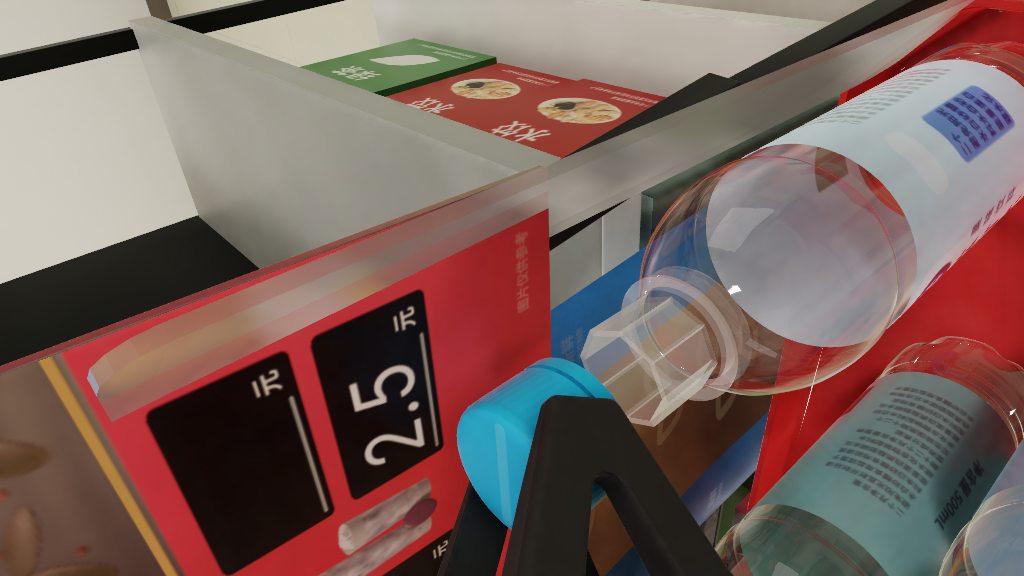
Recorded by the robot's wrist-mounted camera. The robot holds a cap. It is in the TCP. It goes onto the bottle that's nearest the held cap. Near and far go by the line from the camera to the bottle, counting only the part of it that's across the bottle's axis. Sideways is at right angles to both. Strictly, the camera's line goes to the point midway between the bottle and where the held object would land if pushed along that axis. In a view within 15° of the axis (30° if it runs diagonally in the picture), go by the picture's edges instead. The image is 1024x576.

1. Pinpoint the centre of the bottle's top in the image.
(621, 377)

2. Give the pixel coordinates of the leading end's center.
(574, 423)

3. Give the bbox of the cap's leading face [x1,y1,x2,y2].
[523, 357, 634, 487]

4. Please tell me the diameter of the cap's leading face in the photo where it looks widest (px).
148

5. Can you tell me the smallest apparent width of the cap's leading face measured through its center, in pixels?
85

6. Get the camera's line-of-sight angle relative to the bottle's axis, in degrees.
54

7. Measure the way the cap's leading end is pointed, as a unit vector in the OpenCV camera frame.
[0.71, -0.36, 0.61]

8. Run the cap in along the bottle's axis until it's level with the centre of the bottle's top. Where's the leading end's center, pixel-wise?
(621, 388)

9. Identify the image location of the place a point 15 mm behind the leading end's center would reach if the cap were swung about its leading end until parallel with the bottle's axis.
(520, 463)

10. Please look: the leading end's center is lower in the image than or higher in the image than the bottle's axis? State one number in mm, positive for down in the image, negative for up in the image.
1.9

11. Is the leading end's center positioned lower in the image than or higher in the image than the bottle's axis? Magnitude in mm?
1.9 mm lower

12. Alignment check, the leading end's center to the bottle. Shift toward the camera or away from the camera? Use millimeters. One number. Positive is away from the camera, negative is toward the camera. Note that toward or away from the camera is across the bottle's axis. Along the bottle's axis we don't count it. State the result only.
-2.4

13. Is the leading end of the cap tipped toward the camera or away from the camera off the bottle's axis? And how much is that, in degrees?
6 degrees away

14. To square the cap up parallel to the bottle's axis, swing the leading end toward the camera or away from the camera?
Toward

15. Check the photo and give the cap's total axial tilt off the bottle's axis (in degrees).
6
